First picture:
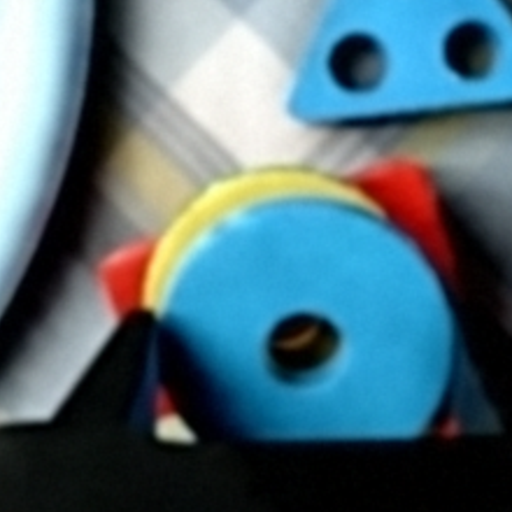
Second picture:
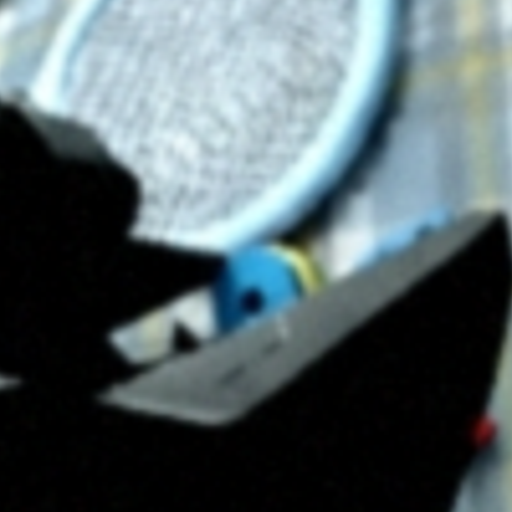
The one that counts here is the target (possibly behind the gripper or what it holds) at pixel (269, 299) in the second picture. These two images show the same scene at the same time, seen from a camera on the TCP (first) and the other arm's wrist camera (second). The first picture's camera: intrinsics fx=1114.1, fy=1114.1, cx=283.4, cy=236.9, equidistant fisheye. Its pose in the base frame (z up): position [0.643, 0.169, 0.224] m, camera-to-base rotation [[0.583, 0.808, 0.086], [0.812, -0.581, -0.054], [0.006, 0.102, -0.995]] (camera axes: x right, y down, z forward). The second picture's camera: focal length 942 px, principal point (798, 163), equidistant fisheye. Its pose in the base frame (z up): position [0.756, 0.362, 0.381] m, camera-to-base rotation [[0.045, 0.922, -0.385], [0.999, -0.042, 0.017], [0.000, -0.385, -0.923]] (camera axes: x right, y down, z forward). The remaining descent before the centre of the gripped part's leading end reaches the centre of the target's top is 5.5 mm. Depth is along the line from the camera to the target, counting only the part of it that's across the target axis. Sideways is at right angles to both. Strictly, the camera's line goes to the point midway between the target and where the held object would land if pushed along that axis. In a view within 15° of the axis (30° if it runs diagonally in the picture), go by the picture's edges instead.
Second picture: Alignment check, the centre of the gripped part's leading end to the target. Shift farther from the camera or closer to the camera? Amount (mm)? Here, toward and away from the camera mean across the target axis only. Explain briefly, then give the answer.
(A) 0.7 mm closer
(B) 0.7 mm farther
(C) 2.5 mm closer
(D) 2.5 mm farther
Leading end at (263, 304), target at (269, 299)
Gap along the axis ≈ 5.5 mm
Pushed straight on, it lands at (270, 308)
Its miss has a component of 4.9 px closer to the camera
Scale that way ≈ 1.99 px/mm
Offset = 4.9 / 1.99 = 2.5 mm
Answer: D
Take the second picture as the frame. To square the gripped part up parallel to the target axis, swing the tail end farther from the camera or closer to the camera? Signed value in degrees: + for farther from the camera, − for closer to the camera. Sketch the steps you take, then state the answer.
If it were straight, the gripped part would be seen about 35° from end-on
It's seen about 37° from end-on
Its tail end leans 37 - 35 = 2° farther from the camera, so its leading end points closer to the camera
Answer: -2
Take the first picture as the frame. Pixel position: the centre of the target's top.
(283, 311)
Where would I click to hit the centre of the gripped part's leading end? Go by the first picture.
(304, 333)
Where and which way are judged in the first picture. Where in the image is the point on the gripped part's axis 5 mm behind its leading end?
(305, 345)
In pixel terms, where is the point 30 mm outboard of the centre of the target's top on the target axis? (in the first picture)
(285, 350)
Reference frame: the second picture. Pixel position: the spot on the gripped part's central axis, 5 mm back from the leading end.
(256, 303)
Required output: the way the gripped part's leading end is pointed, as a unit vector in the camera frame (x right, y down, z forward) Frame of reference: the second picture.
[0.08, 0.25, 0.96]
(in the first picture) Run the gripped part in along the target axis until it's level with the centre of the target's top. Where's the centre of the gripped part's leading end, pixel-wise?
(303, 327)
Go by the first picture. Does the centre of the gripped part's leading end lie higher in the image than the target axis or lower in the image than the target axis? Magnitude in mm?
Lower, 2.5 mm
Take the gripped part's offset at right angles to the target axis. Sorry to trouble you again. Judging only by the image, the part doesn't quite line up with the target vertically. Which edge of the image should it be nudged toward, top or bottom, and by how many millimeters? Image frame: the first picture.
Top, 2.5 mm
